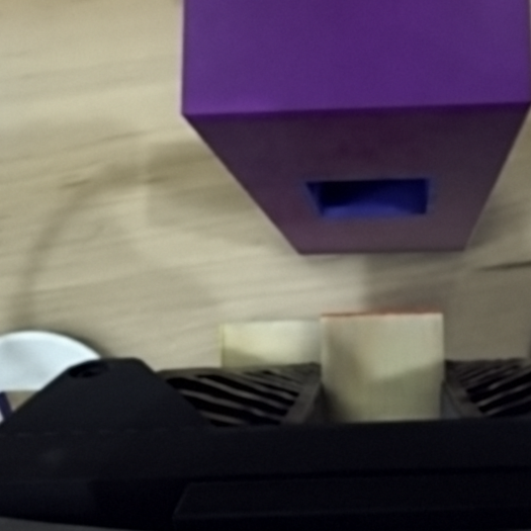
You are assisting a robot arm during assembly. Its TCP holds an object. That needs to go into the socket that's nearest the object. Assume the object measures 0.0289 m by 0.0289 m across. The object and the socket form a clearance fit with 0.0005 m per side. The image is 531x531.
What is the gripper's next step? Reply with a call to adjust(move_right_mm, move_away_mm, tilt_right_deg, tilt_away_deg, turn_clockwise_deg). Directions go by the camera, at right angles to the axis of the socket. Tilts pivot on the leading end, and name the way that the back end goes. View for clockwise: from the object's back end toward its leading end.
adjust(-2.3, -3.3, -1, -1, -2)
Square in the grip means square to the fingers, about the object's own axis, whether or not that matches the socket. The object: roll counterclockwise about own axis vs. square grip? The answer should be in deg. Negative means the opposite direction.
-1
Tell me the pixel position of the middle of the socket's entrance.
x=371, y=199
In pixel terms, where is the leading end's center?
x=381, y=317
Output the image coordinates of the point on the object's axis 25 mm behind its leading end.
x=384, y=413
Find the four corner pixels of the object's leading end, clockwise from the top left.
x=320, y=313, x=442, y=310, x=431, y=320, x=330, y=323
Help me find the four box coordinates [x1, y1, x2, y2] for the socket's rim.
[304, 178, 430, 217]
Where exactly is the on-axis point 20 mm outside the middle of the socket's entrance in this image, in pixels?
x=371, y=274
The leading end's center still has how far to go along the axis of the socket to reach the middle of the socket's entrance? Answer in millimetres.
31 mm
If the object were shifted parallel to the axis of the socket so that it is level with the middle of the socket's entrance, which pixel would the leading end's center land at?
x=379, y=203
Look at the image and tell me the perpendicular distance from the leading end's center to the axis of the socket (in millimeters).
4 mm
